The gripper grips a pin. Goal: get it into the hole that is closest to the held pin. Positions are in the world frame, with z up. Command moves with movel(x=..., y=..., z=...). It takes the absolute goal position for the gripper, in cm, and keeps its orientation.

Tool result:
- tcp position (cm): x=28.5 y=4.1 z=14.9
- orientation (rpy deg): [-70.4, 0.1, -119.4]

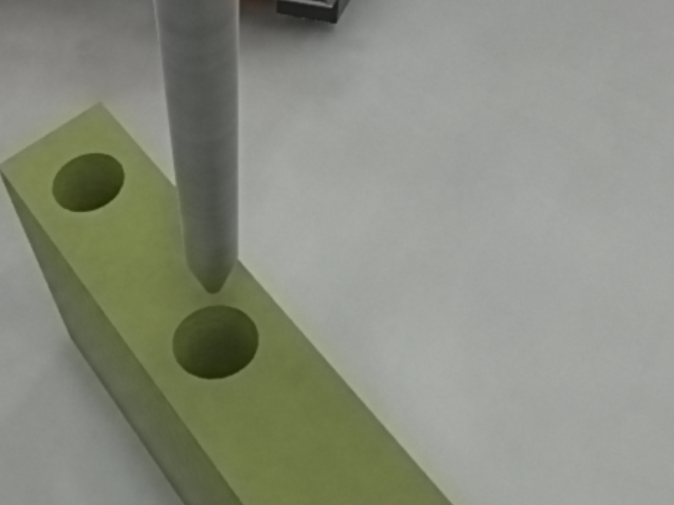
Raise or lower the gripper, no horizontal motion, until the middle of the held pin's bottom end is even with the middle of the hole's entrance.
movel(x=28.5, y=4.1, z=14.7)
